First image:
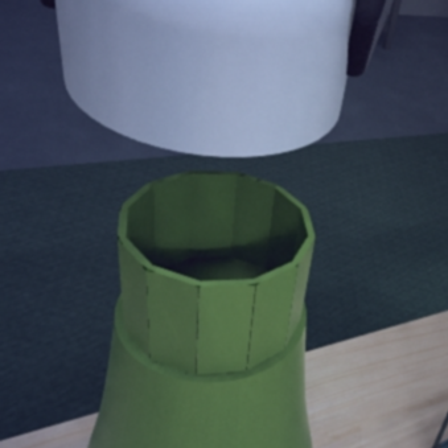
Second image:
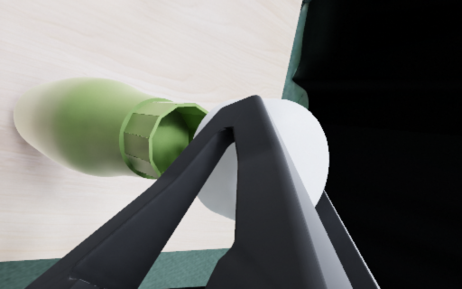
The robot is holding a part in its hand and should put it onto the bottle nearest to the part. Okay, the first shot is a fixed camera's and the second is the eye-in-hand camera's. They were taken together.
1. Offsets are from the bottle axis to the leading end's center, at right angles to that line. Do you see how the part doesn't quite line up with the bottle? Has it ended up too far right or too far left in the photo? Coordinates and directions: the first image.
It's ended up too far left.
